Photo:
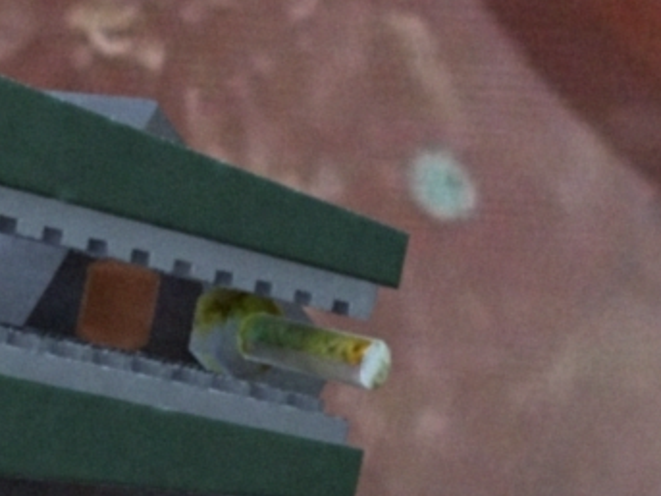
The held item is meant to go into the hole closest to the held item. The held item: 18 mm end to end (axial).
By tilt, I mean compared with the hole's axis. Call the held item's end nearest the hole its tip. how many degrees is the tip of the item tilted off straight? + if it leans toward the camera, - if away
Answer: -5°
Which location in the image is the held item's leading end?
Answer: x=221, y=327
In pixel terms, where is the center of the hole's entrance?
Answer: x=118, y=304
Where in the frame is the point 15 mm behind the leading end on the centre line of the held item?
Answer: x=354, y=352
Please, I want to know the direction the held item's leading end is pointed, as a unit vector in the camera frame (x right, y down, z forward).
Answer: [-0.61, 0.00, 0.79]
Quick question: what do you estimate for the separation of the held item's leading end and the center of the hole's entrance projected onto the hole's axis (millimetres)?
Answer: 12 mm
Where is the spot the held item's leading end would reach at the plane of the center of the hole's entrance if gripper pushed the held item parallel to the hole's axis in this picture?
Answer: x=122, y=309
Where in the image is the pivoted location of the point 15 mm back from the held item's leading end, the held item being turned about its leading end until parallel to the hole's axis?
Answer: x=364, y=355
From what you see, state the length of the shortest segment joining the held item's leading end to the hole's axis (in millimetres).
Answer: 1 mm
